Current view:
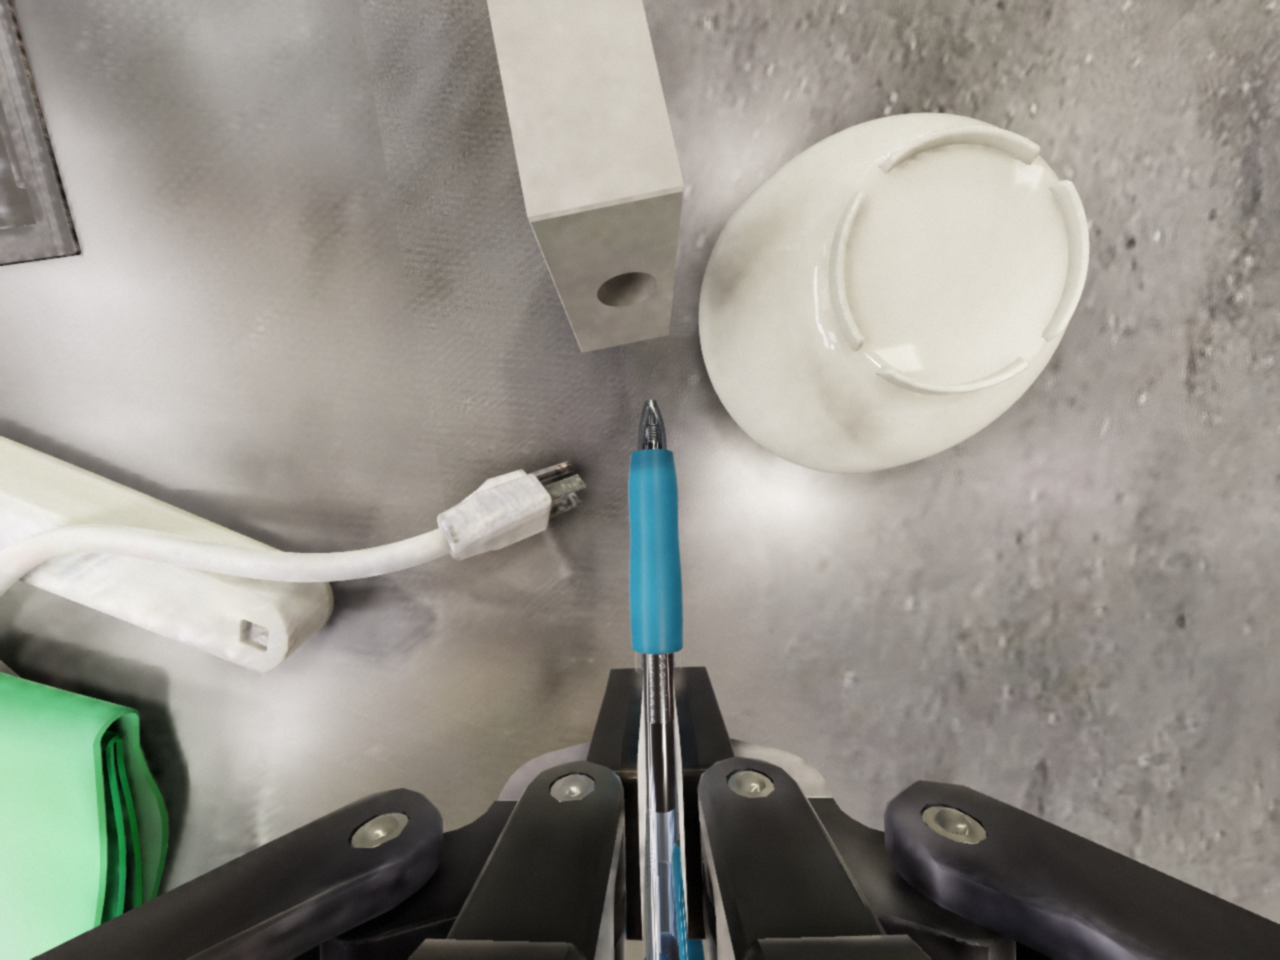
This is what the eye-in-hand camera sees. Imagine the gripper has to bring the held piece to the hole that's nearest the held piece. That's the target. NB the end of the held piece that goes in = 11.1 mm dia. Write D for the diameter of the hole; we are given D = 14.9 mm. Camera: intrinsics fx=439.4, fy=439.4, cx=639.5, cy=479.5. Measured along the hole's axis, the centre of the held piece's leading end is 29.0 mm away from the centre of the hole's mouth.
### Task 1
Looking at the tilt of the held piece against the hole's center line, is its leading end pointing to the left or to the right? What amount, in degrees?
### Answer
right, 10°

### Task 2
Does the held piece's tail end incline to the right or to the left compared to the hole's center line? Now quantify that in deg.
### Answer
left, 10°

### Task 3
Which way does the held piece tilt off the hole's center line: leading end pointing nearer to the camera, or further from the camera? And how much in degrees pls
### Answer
further, 4°

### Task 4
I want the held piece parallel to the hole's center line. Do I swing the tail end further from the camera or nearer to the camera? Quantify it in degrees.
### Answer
further, 4°

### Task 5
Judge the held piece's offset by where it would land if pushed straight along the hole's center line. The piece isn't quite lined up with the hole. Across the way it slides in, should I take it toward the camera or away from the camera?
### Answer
away

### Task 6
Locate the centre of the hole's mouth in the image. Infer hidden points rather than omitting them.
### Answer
(627, 290)

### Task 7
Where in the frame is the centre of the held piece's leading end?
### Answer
(650, 401)

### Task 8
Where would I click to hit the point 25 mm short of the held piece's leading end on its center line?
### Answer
(653, 510)

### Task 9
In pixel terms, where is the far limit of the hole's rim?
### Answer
(630, 305)

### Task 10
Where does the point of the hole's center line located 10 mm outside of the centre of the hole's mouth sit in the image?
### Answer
(635, 329)

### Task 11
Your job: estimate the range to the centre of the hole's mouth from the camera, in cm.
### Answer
11.6 cm

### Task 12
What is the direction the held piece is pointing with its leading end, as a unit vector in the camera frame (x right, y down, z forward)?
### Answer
[-0.03, -0.99, 0.16]

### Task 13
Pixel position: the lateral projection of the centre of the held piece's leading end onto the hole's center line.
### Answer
(651, 405)

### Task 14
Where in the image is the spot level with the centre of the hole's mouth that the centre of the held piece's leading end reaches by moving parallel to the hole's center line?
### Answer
(626, 283)
